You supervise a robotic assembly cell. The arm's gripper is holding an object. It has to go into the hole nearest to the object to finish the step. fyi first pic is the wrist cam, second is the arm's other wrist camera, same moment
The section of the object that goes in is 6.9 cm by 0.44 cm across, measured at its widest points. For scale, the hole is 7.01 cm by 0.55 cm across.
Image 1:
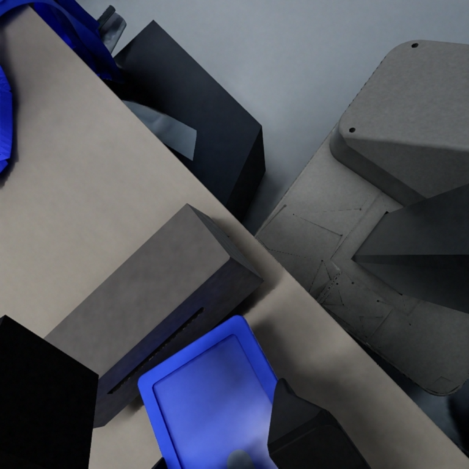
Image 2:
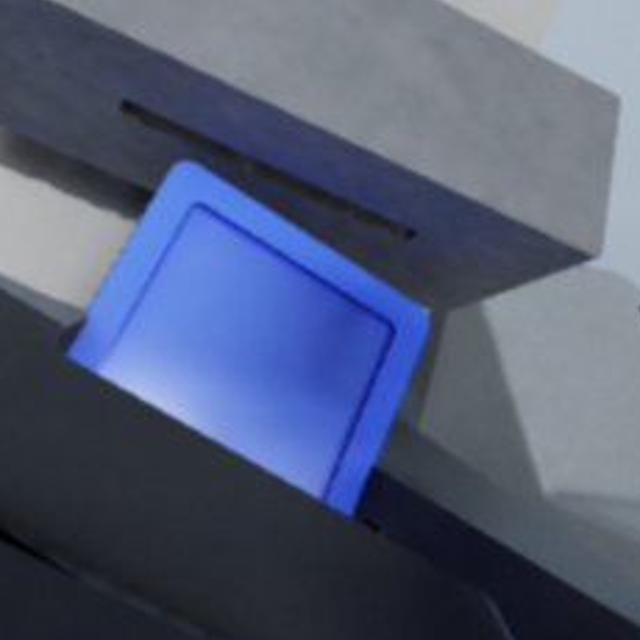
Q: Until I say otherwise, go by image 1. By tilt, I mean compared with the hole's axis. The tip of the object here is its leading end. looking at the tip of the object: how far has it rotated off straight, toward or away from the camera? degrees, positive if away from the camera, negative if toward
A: -6°
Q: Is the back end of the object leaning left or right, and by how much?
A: Left, 7°
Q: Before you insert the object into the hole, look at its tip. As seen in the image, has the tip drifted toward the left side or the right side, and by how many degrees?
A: The right side, 7 degrees
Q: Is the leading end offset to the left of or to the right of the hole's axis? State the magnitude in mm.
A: Right, 15.2 mm
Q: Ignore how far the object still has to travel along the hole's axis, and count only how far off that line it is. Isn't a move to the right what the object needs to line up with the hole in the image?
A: No
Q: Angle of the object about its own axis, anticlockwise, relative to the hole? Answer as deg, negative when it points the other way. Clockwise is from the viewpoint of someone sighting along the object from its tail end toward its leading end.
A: -1
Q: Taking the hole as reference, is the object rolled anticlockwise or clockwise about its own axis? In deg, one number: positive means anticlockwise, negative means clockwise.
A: -1
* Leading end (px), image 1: (188, 346)
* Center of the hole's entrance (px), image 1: (156, 351)
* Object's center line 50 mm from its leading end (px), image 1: (230, 442)
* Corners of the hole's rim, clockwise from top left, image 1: (106, 394), (201, 306), (206, 308), (113, 393)
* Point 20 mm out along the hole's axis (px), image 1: (174, 383)
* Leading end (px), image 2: (309, 239)
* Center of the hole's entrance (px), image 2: (273, 174)
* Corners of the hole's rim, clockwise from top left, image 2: (123, 98), (419, 233), (405, 241), (119, 112)
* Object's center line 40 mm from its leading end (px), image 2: (231, 395)
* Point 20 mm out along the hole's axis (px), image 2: (247, 255)
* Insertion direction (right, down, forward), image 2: [0.30, -0.90, 0.31]
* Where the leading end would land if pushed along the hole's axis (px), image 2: (317, 210)
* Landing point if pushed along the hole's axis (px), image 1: (181, 335)
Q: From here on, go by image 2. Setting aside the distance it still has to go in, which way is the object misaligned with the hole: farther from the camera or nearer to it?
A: Farther
